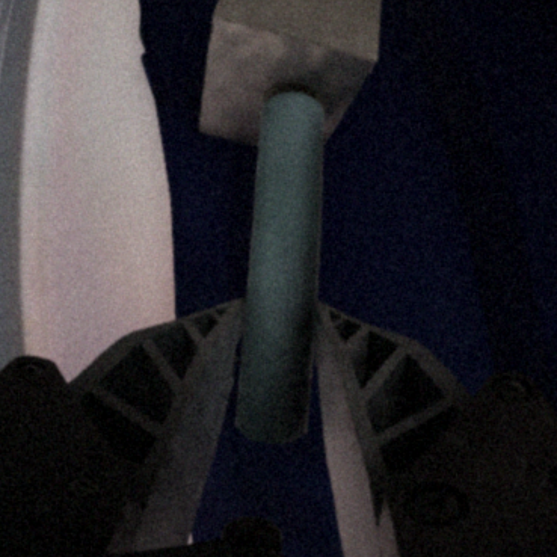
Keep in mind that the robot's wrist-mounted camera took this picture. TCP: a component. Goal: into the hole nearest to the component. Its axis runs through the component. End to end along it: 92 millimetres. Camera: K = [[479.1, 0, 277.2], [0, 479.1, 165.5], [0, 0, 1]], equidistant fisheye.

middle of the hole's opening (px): [294, 101]
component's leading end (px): [293, 101]
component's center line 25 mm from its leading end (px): [288, 183]
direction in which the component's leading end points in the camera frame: [0.07, -0.94, 0.34]
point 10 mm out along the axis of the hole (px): [288, 130]
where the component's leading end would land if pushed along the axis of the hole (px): [294, 97]
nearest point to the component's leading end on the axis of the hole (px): [293, 105]
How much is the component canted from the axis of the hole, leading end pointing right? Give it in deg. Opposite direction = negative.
-7
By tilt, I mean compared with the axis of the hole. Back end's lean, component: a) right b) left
a
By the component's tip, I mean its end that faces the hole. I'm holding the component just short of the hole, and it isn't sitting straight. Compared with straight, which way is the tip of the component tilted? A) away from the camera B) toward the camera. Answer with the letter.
B
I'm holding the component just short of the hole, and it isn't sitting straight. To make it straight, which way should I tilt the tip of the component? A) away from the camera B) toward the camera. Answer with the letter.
A
